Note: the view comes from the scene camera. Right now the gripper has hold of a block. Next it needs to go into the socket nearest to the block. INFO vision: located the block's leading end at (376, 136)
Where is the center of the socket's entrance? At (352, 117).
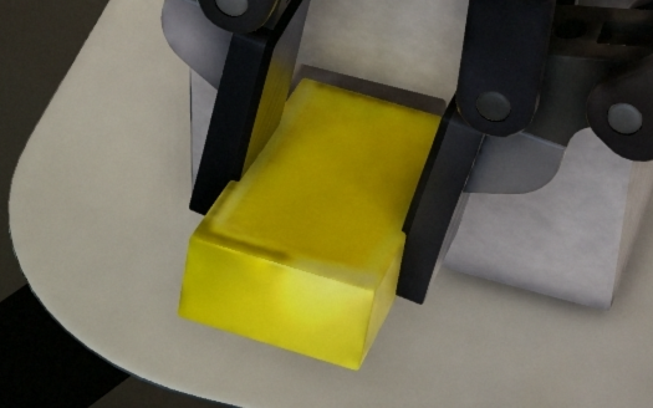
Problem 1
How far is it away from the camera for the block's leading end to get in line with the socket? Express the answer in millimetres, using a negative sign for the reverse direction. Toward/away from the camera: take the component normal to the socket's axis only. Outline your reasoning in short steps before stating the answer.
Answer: Leading end at (376, 136), socket at (352, 117)
Gap along the axis ≈ 3.9 mm
Pushed straight in, it lands at (383, 122)
Its miss has a component of 9.9 px closer to the camera
Scale that way ≈ 4.14 px/mm
Offset = 9.9 / 4.14 = 2.4 mm
Final answer: +2.4
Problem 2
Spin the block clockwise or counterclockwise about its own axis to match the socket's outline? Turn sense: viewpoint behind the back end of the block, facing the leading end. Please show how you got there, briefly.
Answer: Across its leading end, its midline runs from (296, 113) to (458, 159)
Matched to the socket, that would run from (295, 117) to (459, 154)
So it's rolled about 4° clockwise
Final answer: Counterclockwise
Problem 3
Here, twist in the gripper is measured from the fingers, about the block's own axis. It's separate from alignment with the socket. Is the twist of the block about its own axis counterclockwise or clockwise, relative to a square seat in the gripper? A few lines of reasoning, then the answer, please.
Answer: Across its leading end, its midline runs from (296, 113) to (458, 159)
Square in the fingers, that would run from (298, 105) to (456, 167)
So it's rolled about 6° counterclockwise
Final answer: Counterclockwise
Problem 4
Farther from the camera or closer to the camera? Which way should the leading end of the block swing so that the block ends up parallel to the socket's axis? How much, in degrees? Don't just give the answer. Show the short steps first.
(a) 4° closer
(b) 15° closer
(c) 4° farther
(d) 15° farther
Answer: If it were straight, the block would be seen about 44° from end-on
It's seen about 29° from end-on
Its back end leans 44 - 29 = 15° closer to the camera, so its leading end points farther from the camera
Final answer: b
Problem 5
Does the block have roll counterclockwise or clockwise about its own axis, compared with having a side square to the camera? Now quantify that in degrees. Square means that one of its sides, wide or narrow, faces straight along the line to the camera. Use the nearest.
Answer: 18° counterclockwise
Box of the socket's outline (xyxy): [263, 54, 446, 179]
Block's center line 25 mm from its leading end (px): (337, 200)
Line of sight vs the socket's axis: 44°
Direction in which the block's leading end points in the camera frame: [0.27, -0.41, 0.87]
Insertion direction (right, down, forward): [0.33, -0.62, 0.71]
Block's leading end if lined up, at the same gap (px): (345, 130)
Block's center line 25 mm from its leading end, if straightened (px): (328, 230)
